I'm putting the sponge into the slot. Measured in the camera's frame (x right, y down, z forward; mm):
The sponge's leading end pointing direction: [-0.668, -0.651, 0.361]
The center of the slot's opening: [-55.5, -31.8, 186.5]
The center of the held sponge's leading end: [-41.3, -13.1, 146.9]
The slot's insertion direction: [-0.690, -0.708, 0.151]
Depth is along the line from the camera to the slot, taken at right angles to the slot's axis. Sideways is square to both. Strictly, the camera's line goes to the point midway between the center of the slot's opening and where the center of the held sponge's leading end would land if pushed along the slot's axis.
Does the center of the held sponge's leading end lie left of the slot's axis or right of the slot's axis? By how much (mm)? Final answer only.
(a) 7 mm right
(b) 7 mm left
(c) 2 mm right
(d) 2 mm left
b
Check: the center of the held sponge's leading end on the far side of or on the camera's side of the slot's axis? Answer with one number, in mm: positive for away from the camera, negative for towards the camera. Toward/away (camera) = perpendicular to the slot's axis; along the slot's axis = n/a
-35
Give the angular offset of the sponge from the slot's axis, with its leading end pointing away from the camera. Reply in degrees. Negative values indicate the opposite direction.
12.5
